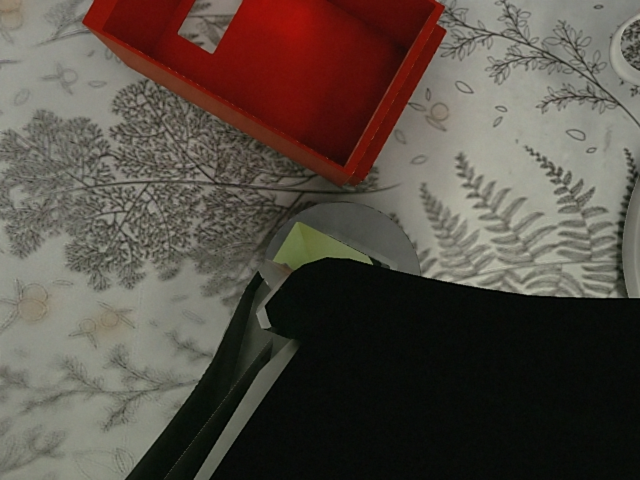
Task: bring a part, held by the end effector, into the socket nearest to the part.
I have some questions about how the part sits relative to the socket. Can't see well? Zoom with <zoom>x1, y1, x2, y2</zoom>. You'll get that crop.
<zoom>150, 140, 420, 410</zoom>
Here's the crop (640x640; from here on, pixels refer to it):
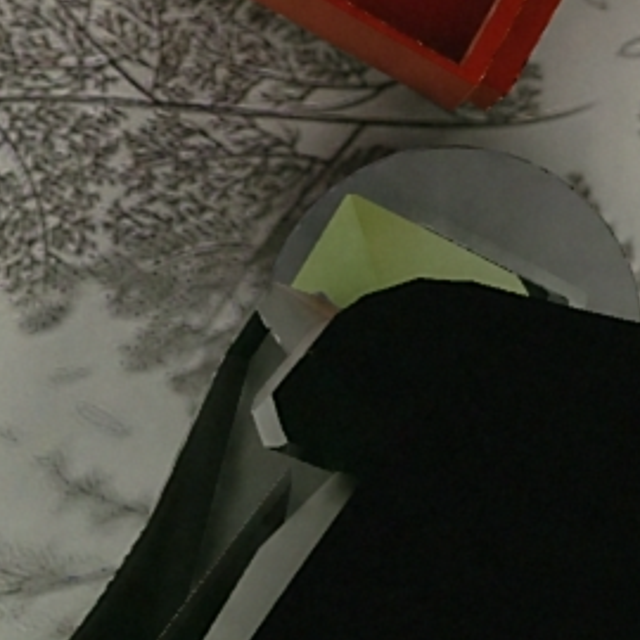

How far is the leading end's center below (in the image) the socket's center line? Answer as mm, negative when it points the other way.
-6.0

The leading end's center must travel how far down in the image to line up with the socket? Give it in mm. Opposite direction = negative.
6.0

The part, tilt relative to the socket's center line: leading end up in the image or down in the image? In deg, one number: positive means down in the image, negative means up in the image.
-23

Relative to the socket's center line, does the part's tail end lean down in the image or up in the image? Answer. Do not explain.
down

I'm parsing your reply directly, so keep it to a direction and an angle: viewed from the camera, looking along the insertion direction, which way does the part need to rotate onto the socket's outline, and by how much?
counterclockwise 2°

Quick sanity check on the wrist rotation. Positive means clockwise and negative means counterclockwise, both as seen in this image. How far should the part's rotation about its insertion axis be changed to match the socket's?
-2°

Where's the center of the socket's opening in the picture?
(454, 338)

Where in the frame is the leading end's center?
(384, 314)

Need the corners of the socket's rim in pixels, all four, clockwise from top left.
(416, 219), (572, 300), (491, 456), (334, 376)

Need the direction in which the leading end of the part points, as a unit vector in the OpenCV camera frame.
[-0.17, -0.41, 0.90]

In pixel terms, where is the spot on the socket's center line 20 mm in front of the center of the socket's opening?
(470, 359)

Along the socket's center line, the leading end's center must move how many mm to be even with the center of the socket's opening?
Unclear from nearly end-on: probably 18 to 33 mm. A side view would settle it.

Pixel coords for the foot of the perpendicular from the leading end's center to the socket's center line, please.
(472, 361)

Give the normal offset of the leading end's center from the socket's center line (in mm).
12.5
